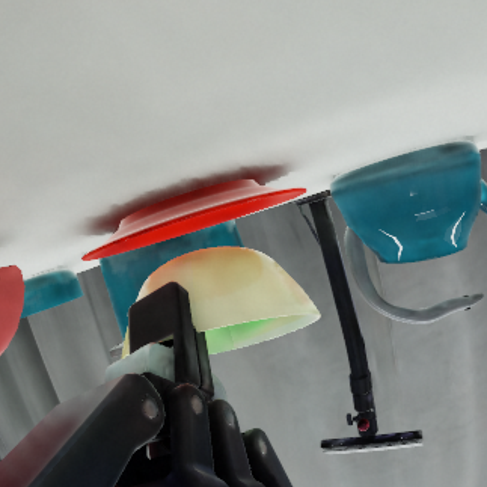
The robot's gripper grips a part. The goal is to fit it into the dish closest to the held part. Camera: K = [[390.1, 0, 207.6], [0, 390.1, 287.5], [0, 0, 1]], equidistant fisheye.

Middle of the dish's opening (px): (191, 226)
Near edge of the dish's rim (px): (189, 219)
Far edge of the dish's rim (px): (193, 230)
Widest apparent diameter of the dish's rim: 202 px
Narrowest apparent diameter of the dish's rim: 11 px
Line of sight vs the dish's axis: 87 degrees
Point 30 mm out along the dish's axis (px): (212, 292)
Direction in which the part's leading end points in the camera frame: [-0.21, -0.94, 0.26]
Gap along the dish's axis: 15.8 mm
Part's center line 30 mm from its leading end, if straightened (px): (224, 326)
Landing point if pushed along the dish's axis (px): (192, 225)
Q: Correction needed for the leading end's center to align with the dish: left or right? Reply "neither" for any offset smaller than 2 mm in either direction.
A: neither
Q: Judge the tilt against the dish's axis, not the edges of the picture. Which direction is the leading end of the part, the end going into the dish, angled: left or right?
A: right
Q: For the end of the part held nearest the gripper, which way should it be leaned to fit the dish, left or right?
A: right
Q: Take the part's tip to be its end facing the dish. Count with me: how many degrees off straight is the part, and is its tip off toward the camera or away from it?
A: 22 degrees, away from the camera.
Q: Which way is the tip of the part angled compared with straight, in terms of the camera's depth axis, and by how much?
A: Away from the camera, 22°
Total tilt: 22 degrees
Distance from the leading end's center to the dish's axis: 0.5 mm
